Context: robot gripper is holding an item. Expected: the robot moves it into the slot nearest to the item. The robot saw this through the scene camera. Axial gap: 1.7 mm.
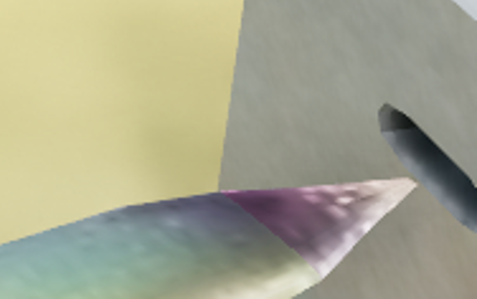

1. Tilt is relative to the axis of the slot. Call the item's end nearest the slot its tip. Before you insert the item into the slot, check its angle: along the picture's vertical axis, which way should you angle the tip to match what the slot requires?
Down
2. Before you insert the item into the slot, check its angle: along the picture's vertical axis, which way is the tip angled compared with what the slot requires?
Up
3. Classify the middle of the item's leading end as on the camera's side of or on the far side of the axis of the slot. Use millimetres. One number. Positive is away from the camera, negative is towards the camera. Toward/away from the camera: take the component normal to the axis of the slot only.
1
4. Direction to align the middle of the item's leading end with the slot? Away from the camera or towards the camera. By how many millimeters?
1 mm towards
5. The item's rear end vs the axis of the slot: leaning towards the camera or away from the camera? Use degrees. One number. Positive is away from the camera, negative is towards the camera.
-9
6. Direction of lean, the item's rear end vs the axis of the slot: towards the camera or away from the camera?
towards
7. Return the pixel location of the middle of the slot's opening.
(433, 168)
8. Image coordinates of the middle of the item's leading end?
(412, 181)
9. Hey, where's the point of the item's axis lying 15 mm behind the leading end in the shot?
(266, 234)
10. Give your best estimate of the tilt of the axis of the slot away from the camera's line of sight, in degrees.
59
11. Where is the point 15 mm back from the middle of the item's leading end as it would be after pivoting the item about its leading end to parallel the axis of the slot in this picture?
(240, 205)
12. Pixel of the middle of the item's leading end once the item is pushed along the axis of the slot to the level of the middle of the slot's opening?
(431, 178)
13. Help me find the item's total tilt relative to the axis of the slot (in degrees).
13
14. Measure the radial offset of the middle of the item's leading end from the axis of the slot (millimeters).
1
